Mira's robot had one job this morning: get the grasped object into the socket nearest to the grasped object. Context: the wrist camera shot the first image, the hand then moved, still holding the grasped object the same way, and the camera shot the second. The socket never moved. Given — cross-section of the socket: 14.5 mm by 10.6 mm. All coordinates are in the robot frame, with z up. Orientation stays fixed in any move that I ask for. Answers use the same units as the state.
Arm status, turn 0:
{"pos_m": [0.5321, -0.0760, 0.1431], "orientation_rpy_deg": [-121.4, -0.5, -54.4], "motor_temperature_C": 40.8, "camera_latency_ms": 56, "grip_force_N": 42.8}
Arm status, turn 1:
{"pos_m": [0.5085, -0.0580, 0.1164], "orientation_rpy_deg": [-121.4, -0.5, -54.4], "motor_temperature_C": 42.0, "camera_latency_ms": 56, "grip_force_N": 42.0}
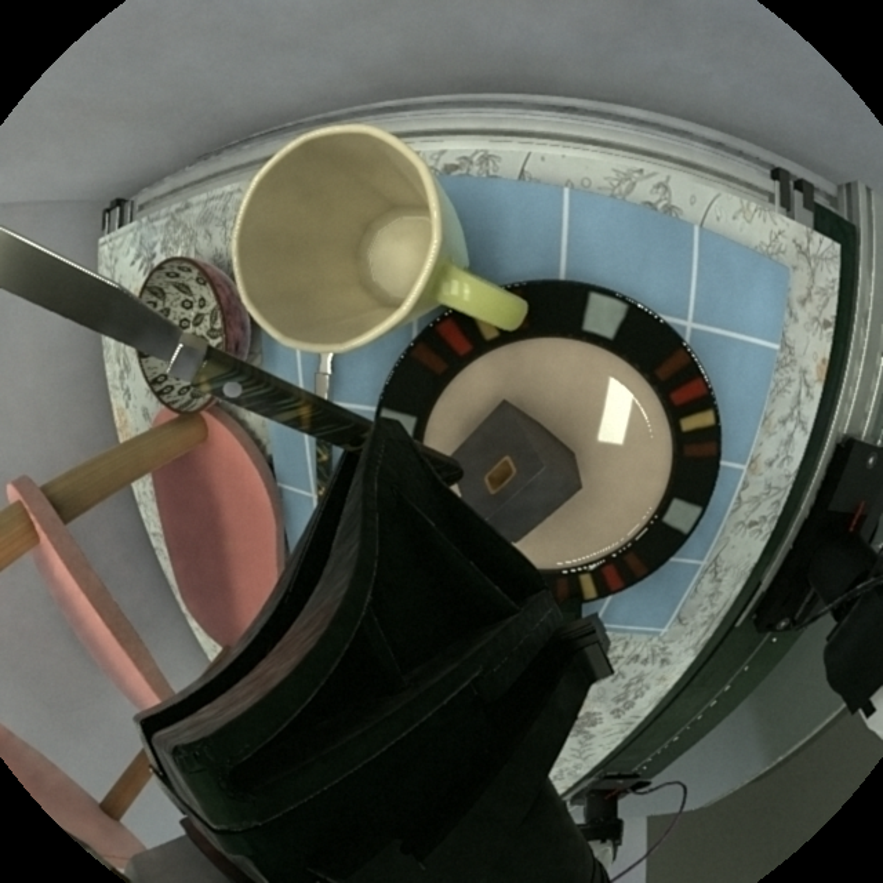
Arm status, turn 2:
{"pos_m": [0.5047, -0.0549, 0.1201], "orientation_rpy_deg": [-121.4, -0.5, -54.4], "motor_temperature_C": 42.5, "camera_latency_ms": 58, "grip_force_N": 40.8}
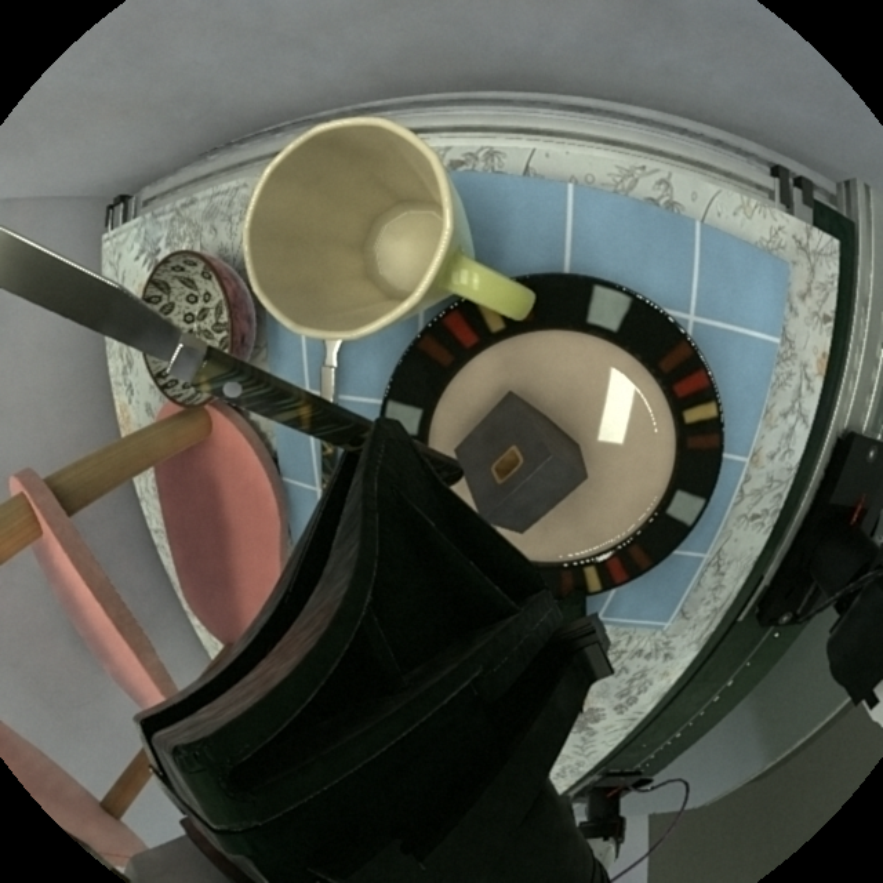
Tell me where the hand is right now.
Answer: [0.5047, -0.0549, 0.1201]

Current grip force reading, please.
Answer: 40.8 N
